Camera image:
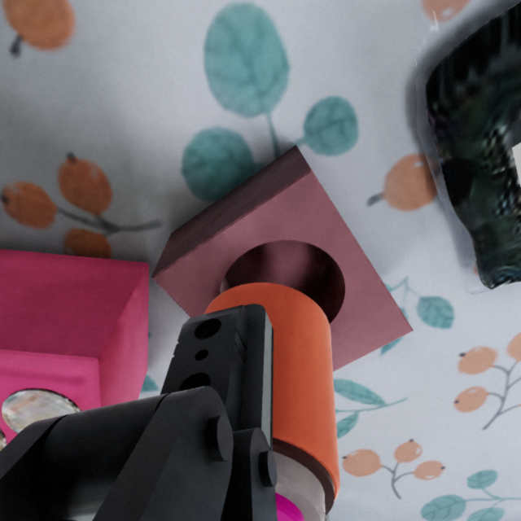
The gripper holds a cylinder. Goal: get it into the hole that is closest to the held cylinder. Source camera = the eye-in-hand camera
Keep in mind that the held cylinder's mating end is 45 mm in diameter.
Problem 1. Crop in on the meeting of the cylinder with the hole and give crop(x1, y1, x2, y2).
crop(120, 200, 380, 460)
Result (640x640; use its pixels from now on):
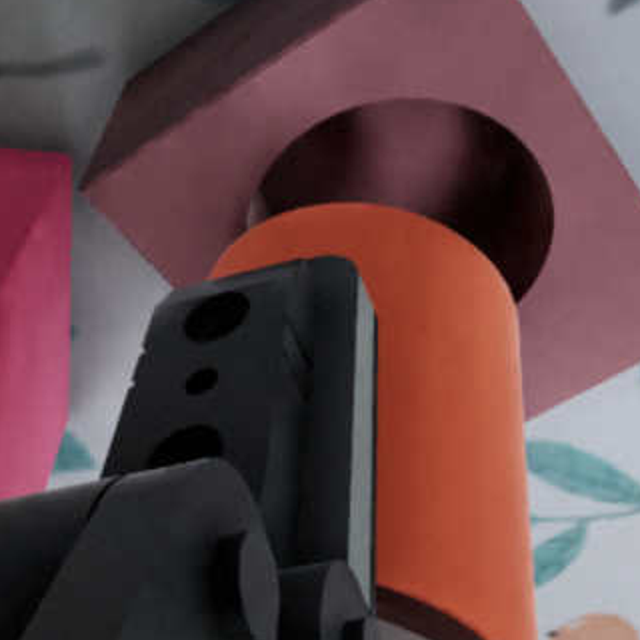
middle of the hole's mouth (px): (400, 237)
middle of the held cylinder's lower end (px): (358, 323)
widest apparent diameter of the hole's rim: 309 px
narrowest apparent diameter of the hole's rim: 254 px
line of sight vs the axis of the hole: 33.6°
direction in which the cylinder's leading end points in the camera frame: [0.12, -0.54, 0.83]
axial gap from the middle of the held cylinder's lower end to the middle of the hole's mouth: 10.2 mm
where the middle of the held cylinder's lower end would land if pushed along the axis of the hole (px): (355, 280)
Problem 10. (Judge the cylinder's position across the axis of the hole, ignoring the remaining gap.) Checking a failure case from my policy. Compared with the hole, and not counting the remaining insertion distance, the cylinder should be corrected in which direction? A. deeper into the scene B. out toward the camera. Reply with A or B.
B
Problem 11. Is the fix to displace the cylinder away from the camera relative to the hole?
No
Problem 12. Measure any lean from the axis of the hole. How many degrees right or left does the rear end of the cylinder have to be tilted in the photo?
9.2° right.
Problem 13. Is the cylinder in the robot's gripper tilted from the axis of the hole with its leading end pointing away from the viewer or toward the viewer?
toward
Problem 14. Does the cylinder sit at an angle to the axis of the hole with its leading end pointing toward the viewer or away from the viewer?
toward
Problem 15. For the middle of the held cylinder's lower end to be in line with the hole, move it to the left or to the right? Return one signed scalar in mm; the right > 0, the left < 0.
7.4
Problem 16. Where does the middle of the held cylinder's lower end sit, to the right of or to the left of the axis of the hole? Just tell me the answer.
left
